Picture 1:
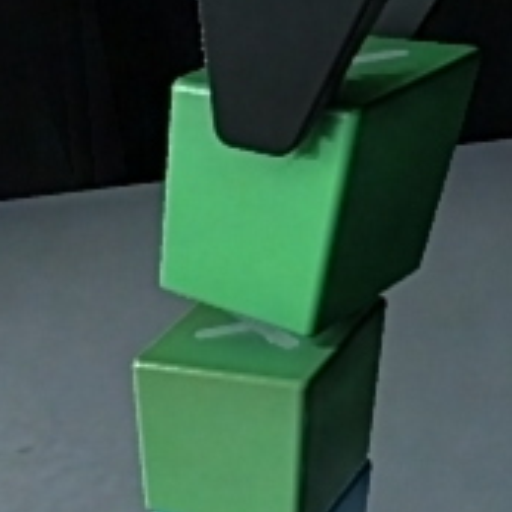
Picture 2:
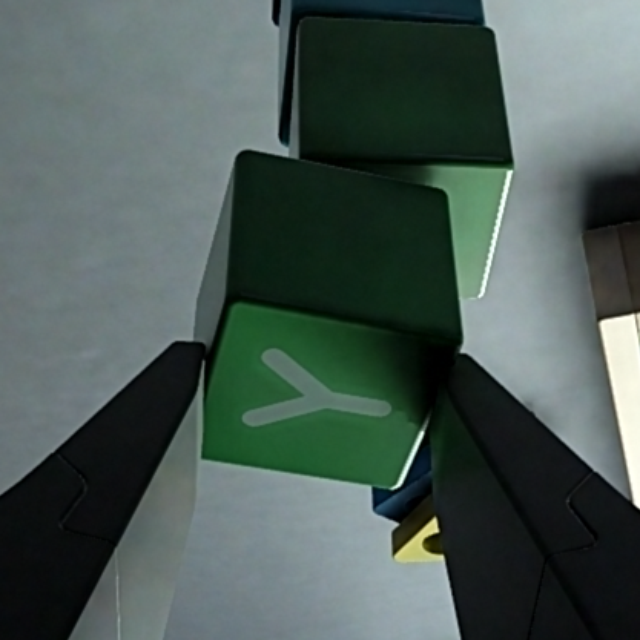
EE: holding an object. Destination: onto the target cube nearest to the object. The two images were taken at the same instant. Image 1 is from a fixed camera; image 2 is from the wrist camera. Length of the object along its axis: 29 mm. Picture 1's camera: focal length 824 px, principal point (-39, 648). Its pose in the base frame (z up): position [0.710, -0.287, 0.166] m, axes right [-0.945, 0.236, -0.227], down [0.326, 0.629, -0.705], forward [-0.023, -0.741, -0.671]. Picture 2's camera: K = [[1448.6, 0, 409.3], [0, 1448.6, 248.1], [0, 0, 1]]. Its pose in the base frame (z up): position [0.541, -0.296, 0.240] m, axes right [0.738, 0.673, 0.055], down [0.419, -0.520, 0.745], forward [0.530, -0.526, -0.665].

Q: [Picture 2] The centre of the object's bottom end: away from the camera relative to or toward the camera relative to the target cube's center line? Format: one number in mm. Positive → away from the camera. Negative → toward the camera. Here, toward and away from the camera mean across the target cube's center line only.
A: -0.8
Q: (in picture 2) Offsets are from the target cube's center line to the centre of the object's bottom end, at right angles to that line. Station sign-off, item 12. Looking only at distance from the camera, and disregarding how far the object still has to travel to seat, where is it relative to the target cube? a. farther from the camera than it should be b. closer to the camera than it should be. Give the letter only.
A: b
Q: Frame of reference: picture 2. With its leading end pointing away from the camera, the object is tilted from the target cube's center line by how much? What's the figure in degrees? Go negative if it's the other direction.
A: 8
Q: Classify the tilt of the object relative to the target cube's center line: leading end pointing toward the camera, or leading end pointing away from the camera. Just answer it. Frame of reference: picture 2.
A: away
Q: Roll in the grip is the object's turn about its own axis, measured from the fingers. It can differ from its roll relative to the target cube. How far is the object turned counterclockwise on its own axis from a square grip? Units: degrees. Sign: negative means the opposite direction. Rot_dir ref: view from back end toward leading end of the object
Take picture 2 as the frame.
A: -11
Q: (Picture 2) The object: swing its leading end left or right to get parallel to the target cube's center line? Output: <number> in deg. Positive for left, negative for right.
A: 0
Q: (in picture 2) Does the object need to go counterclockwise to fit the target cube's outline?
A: Yes
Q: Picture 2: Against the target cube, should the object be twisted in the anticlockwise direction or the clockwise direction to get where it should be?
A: anticlockwise
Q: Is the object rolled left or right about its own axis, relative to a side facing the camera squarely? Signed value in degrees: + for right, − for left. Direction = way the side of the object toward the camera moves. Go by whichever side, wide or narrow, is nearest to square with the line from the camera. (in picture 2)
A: 14
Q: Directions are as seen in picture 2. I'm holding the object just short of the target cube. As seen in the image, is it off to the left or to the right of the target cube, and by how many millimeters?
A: To the left, 10.9 mm
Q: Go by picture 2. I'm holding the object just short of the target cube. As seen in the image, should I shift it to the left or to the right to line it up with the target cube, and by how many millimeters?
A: To the right, 10.9 mm
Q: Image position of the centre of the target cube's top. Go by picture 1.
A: (257, 326)
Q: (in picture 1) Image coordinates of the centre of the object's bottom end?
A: (286, 280)
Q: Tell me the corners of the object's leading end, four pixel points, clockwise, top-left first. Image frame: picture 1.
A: (155, 289), (265, 228), (423, 270), (312, 343)
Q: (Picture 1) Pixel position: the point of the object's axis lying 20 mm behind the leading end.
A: (311, 140)
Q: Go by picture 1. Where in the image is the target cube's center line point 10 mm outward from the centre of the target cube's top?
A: (258, 261)
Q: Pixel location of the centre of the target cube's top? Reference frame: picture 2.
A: (397, 233)
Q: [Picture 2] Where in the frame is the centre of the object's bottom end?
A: (319, 246)
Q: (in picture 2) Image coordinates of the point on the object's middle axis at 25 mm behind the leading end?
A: (319, 376)
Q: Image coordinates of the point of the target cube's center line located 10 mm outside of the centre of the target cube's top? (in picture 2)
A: (401, 288)
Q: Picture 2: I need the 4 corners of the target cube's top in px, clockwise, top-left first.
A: (298, 154), (518, 163), (485, 303), (287, 297)
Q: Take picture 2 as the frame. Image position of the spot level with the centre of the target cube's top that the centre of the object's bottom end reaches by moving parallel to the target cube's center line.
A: (319, 233)
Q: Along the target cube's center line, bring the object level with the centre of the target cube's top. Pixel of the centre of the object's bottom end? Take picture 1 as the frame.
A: (285, 295)
